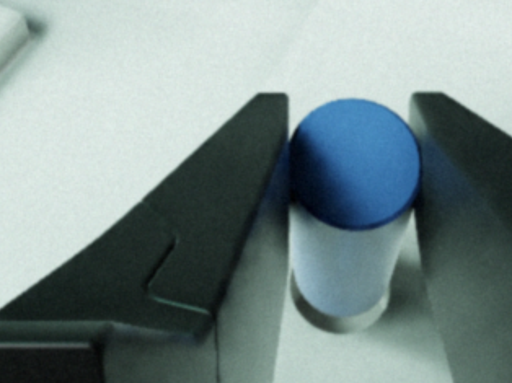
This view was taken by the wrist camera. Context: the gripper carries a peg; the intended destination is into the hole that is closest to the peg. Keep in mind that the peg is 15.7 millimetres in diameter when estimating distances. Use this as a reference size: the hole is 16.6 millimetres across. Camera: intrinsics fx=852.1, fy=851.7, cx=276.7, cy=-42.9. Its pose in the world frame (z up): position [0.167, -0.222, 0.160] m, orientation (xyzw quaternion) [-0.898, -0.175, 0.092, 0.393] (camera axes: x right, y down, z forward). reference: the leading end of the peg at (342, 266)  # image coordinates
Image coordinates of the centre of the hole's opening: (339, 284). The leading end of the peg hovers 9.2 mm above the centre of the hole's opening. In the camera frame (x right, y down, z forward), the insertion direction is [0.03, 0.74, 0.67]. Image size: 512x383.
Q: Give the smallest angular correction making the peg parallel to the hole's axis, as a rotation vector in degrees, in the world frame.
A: [-13, -5, 0]
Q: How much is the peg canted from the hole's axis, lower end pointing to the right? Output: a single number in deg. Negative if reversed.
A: -1
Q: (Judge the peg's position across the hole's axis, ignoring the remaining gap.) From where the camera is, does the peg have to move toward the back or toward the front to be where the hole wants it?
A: back
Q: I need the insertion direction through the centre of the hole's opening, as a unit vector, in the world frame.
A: [0.00, 0.00, -1.00]
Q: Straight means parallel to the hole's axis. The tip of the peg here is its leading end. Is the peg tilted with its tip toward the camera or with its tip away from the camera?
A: It's tilted 14° with its tip away from the camera.
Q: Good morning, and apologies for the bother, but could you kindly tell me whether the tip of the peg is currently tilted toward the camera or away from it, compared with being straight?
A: Away
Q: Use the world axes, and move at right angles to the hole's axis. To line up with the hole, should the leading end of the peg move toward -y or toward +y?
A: +y
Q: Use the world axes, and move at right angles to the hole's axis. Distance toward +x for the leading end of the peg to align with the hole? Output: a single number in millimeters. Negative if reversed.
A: -0.7
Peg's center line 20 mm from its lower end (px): (346, 231)
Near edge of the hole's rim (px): (337, 333)
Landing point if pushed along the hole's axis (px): (340, 293)
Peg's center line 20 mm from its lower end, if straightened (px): (345, 198)
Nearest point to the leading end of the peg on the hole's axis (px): (341, 257)
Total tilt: 14 degrees
